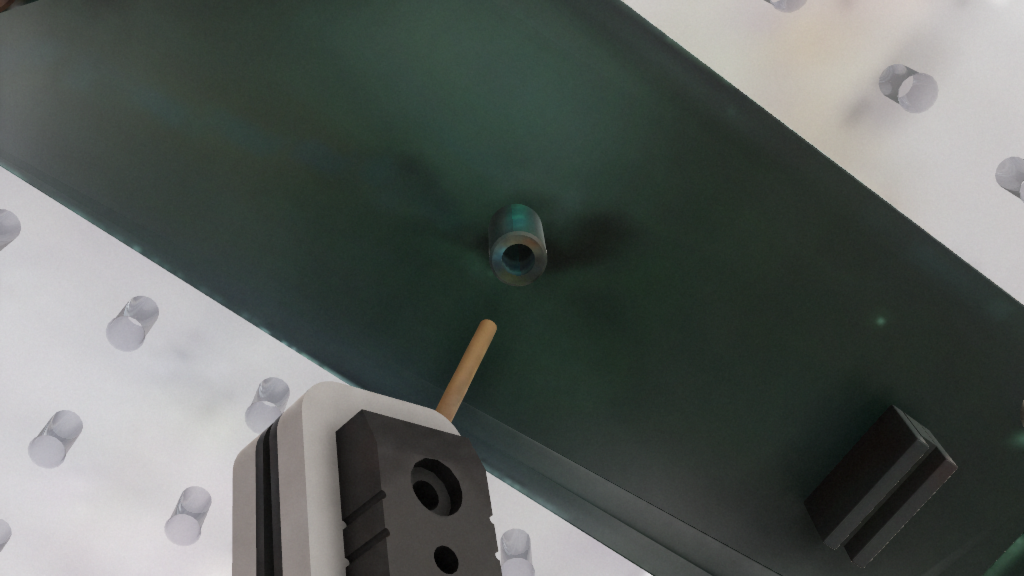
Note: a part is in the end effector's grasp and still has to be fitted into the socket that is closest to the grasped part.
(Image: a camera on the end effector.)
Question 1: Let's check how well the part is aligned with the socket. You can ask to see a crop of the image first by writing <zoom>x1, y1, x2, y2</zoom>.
<zoom>440, 210, 710, 480</zoom>
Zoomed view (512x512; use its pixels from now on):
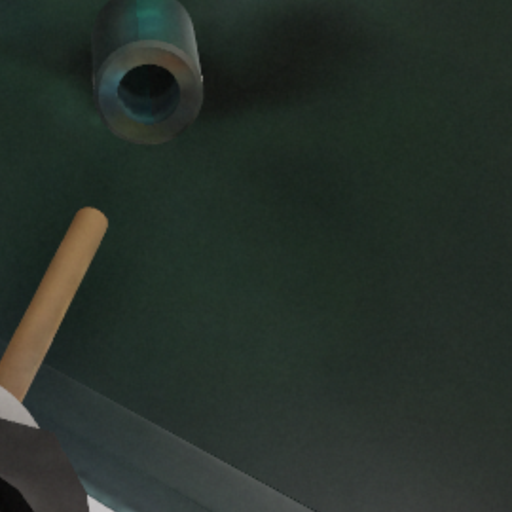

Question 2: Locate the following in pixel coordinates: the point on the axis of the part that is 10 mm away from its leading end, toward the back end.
(51, 301)

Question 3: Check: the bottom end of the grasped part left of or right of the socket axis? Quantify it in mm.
4.6 mm left

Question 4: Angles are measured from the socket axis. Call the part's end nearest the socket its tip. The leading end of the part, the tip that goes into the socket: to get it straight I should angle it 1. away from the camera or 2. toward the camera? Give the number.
1

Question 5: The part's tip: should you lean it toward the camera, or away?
away

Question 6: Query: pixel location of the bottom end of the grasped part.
(92, 219)

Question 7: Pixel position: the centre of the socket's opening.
(148, 94)

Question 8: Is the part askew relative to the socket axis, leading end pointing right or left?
right

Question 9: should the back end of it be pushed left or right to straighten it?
right

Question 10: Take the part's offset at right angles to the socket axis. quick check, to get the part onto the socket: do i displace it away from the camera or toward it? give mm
toward the camera, 8.8 mm

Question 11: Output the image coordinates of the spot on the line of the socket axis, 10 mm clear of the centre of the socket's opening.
(153, 141)

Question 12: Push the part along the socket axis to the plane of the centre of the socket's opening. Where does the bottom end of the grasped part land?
(92, 211)
